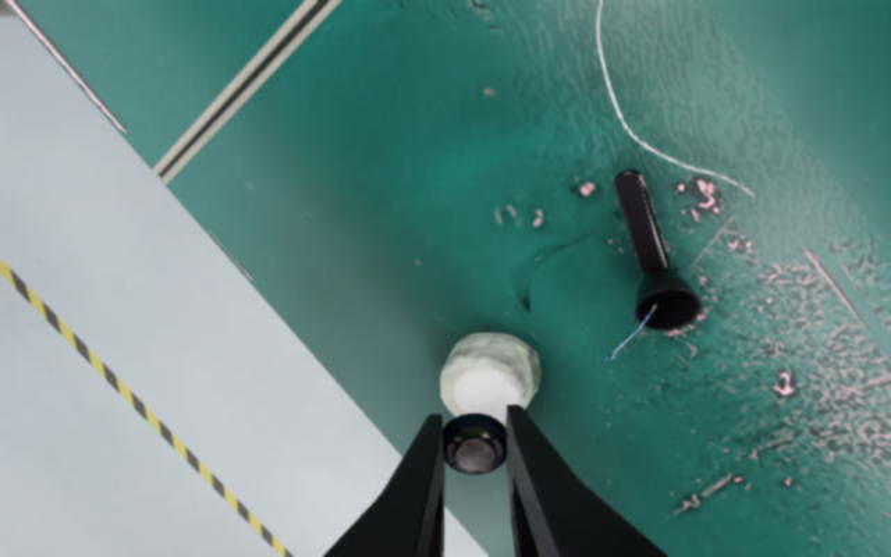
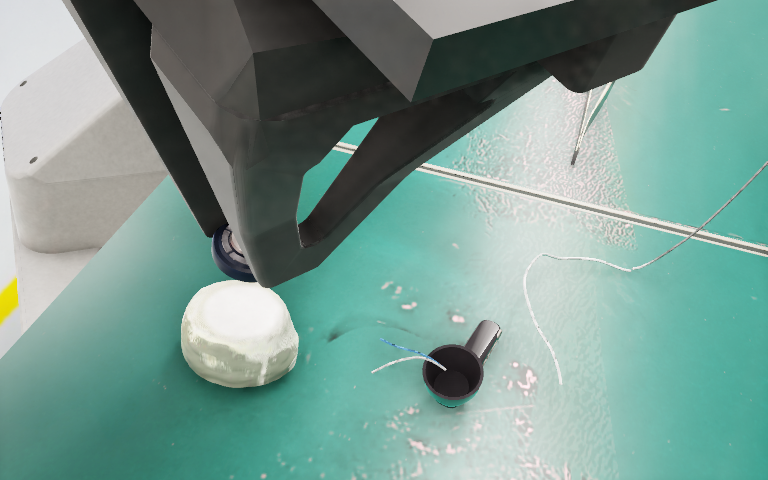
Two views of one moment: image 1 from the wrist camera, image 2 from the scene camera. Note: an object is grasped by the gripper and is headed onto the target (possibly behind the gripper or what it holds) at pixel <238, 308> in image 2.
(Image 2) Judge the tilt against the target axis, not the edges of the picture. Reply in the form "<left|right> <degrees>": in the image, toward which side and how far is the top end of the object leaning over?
right 7

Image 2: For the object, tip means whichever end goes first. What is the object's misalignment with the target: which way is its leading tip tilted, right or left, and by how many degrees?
Left, 7 degrees

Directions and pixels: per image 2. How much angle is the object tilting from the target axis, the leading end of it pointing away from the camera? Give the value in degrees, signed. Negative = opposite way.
11

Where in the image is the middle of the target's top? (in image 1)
(482, 399)

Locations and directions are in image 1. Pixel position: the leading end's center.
(474, 440)

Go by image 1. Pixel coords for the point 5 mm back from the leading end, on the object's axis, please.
(475, 456)

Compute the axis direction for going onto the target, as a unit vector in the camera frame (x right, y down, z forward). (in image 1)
[0.25, -0.43, 0.87]

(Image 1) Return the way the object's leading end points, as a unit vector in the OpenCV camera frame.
[0.02, -0.44, 0.90]

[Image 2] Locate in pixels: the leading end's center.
(249, 252)

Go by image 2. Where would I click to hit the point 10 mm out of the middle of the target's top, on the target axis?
(238, 275)

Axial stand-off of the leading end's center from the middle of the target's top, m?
0.0167 m

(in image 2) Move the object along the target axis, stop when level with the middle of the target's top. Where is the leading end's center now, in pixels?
(247, 309)

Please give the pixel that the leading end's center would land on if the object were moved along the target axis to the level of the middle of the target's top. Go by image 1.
(487, 394)

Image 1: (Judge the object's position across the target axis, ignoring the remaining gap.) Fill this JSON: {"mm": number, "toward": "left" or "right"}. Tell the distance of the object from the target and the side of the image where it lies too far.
{"mm": 0.8, "toward": "right"}

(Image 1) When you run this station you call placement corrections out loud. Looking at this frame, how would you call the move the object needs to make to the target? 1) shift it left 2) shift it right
1
